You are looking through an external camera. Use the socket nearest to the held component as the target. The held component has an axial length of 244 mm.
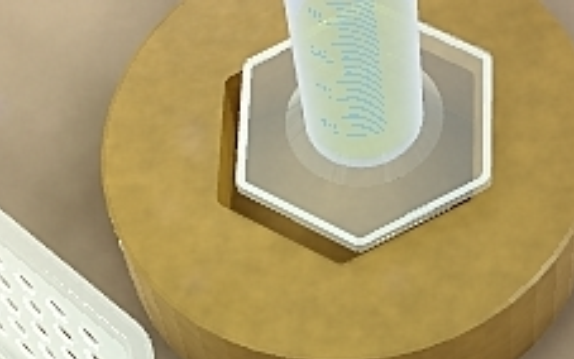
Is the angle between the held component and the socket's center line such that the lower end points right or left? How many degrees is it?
Right, 0.4 deg
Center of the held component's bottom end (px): (365, 126)
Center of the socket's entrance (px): (346, 137)
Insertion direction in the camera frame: [0.13, 0.37, 0.92]
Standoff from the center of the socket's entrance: 4.7 mm
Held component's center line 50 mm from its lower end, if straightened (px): (353, 11)
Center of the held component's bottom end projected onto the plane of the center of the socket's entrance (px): (366, 136)
